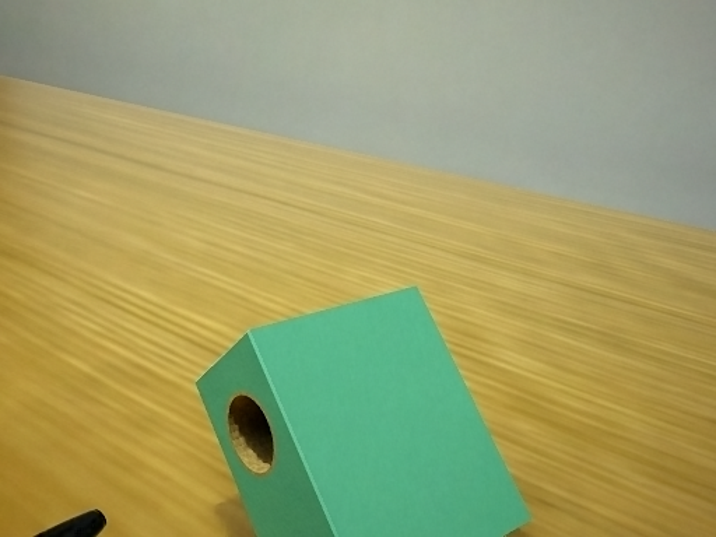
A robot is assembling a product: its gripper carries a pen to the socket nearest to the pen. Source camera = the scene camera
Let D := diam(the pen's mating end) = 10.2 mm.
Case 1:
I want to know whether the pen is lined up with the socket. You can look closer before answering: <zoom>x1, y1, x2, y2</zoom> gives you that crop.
<zoom>30, 227, 340, 537</zoom>
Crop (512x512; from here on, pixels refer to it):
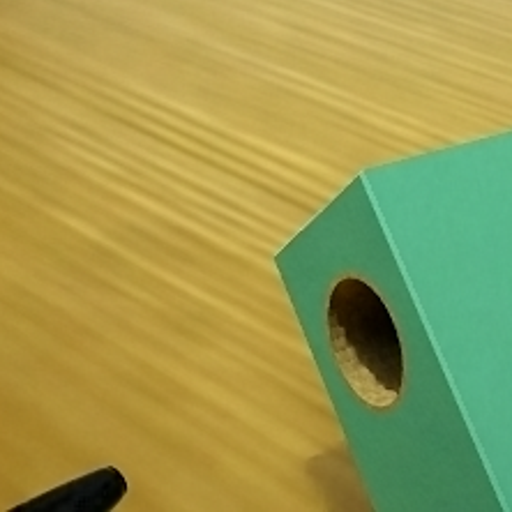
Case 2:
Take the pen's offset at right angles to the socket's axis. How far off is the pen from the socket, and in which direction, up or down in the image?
4.7 mm down
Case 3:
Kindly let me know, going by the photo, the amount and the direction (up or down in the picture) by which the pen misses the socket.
Down, 4.7 mm
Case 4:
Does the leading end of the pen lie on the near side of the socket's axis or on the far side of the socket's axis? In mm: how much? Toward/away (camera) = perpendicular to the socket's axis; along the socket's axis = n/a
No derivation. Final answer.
0.7 mm to the near side
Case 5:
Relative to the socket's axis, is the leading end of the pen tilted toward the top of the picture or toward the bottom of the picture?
Up
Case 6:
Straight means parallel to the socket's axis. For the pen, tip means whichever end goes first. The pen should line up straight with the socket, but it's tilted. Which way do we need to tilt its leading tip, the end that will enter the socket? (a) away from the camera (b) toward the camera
b
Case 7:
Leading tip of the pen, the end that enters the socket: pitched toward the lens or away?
Away
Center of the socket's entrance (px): (364, 342)
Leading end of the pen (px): (120, 477)
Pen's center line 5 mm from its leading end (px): (81, 505)
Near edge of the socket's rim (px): (396, 329)
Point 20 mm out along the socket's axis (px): (215, 395)
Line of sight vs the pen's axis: 65°
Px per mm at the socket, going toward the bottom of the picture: 8.3
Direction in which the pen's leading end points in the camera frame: [0.58, -0.35, 0.73]
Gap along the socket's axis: 33.0 mm
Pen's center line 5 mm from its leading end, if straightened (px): (74, 495)
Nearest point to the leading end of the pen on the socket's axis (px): (105, 435)
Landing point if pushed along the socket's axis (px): (379, 378)
